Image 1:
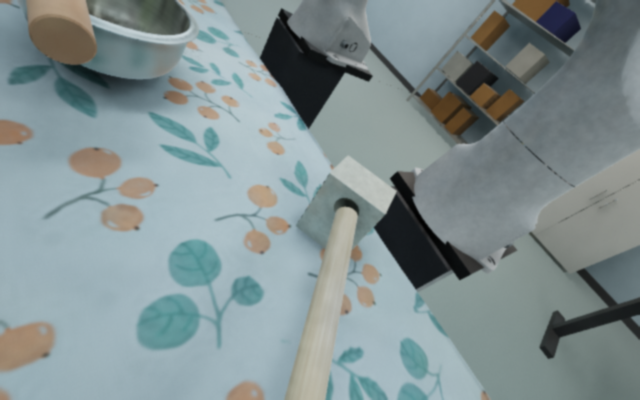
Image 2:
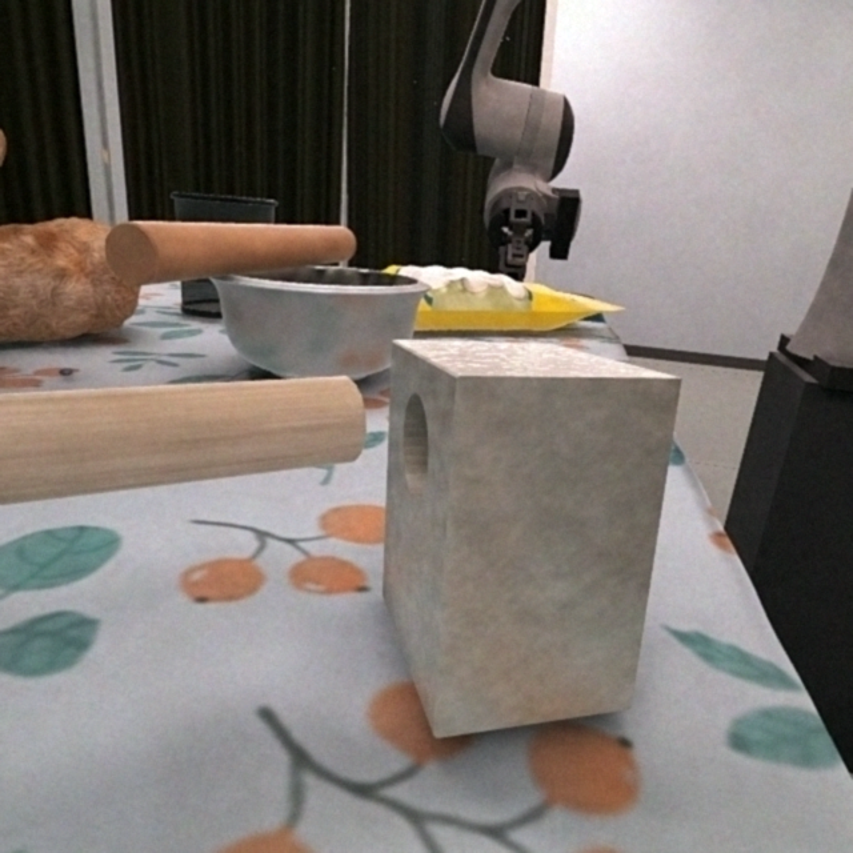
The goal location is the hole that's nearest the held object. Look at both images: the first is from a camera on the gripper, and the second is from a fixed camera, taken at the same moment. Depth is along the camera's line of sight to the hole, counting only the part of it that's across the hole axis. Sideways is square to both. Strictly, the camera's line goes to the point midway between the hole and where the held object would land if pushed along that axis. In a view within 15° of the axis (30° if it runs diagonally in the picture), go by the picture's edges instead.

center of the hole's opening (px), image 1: (346, 210)
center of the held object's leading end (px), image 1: (346, 214)
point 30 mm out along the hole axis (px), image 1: (332, 229)
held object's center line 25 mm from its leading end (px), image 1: (341, 237)
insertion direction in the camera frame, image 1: [0.42, -0.45, 0.79]
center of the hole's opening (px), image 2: (414, 445)
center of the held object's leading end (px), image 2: (351, 419)
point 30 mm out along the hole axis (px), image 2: (266, 449)
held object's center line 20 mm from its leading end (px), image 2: (248, 428)
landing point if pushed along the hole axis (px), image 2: (418, 418)
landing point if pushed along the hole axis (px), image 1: (352, 206)
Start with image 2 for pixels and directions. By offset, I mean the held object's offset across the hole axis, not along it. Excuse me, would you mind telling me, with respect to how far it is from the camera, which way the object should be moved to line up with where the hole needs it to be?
Farther from the camera
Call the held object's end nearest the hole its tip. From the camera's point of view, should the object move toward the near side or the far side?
Toward the far side.
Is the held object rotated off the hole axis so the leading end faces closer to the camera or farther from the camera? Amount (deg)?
14 degrees farther
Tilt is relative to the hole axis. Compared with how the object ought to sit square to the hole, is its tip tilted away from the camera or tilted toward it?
Away from the camera
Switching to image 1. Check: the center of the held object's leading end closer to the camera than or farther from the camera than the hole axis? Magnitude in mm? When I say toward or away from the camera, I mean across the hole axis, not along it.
6.3 mm closer
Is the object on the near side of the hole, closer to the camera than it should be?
Yes
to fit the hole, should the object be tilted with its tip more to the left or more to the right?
right
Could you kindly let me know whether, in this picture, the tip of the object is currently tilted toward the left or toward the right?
The tip is tilted toward the left.
